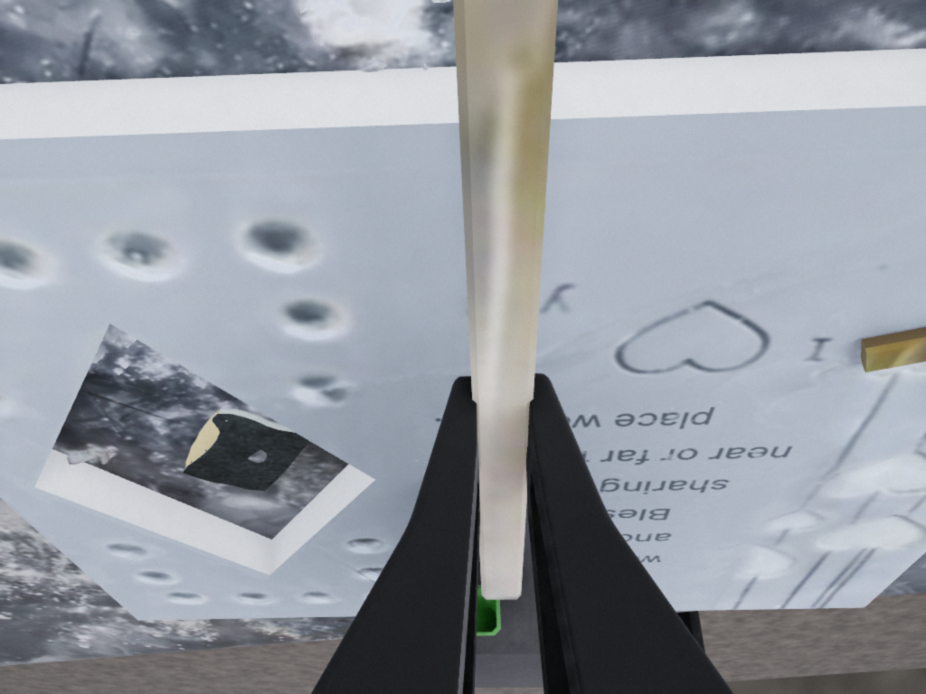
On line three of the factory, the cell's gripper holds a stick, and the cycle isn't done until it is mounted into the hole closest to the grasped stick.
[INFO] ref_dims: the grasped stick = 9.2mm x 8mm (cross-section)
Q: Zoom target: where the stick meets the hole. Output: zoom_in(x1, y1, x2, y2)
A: zoom_in(370, 500, 550, 680)
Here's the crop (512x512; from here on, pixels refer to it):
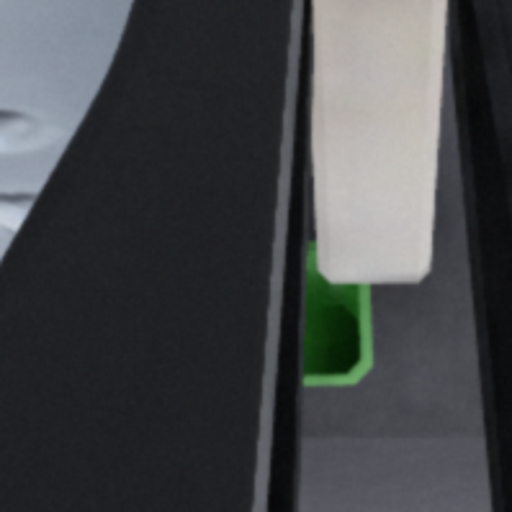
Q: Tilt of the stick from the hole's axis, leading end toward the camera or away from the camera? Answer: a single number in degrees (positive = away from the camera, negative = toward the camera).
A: -1
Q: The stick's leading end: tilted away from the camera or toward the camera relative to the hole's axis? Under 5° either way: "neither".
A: neither
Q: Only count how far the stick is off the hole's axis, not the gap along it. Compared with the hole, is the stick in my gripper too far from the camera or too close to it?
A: It's too far from the camera.
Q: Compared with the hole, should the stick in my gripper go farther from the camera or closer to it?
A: It should go closer to the camera.
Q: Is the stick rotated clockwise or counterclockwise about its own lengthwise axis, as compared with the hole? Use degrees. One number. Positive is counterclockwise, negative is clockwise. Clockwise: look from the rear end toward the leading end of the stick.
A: -1
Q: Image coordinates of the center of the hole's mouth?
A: (290, 312)
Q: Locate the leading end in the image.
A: (373, 235)
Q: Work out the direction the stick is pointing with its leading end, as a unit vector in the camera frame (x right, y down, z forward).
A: [0.03, 0.58, 0.81]
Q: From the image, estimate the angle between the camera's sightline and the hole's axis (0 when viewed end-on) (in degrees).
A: 18
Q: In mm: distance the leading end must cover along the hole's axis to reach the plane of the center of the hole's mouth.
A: 12.3 mm
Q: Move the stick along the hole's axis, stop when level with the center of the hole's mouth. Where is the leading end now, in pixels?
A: (372, 283)
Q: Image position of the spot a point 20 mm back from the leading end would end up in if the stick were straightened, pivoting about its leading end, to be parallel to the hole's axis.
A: (375, 145)
